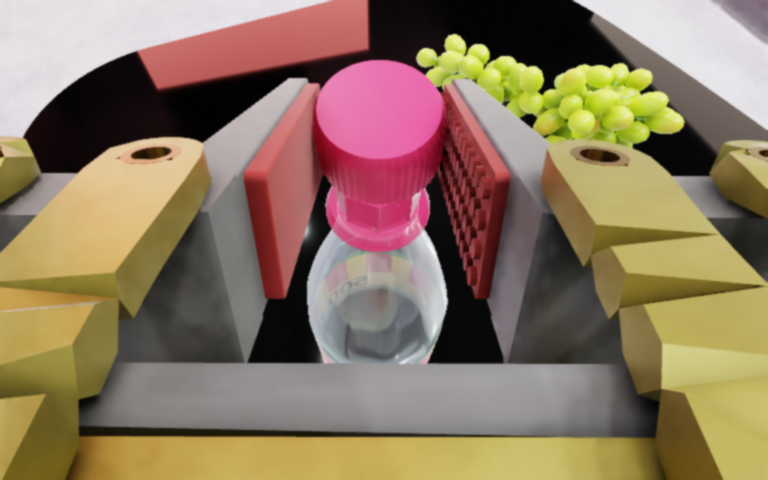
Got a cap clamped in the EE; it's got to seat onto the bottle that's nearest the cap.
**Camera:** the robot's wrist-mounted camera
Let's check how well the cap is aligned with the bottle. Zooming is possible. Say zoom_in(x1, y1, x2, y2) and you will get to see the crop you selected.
zoom_in(280, 50, 470, 240)
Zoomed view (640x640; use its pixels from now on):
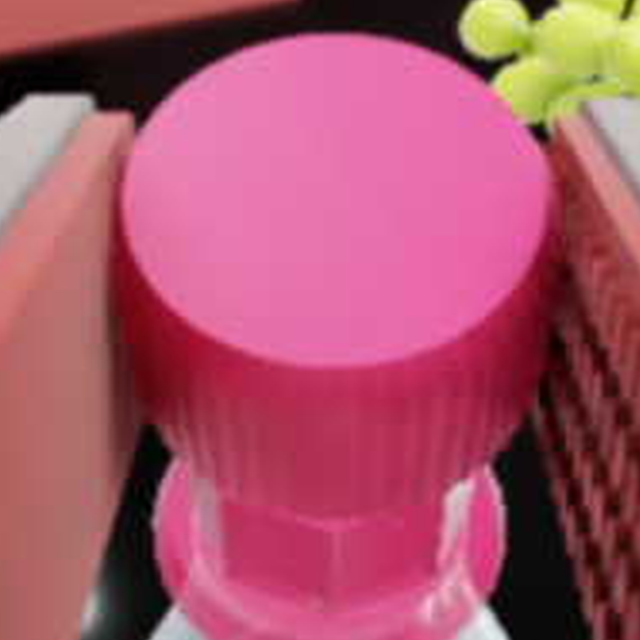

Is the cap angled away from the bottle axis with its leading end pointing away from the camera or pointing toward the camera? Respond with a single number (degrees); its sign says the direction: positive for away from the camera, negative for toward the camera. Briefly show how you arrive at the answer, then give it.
Leading end at [336, 341]
10 mm back along its center line: [335, 252]
If it were straight, that would be at [338, 239]
The difference has a component of 11.8 px toward the camera
At about 10.65 px/mm, that's 11.8 / 10.65 = 1.1 mm
Its top leans asin(1.1 / 10) = 6° that way, so its leading end points away from the camera
Answer: 6

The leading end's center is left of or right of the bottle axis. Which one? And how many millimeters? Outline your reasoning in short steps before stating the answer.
Leading end at [336, 341], bottle at [331, 405]
Gap along the axis ≈ 10.2 mm
Pushed straight on, it lands at [335, 428]
Its miss has a component of 4.1 px right
Scale that way ≈ 12.41 px/mm
Offset = 4.1 / 12.41 = 0.3 mm
Answer: 0.3 mm right

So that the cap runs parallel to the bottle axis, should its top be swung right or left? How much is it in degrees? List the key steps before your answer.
Leading end at [336, 341]
10 mm back along its center line: [335, 252]
If it were straight, that would be at [338, 239]
The difference has a component of 2.8 px left
At about 14.76 px/mm, that's 2.8 / 14.76 = 0.2 mm
Its top leans asin(0.2 / 10) = 1° that way, so its leading end points right
Answer: 1° right

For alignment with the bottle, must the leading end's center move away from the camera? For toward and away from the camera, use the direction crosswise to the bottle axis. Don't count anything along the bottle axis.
yes

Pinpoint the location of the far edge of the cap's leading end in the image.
[338, 180]

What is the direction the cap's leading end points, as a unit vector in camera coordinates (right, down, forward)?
[0.00, 0.41, 0.91]
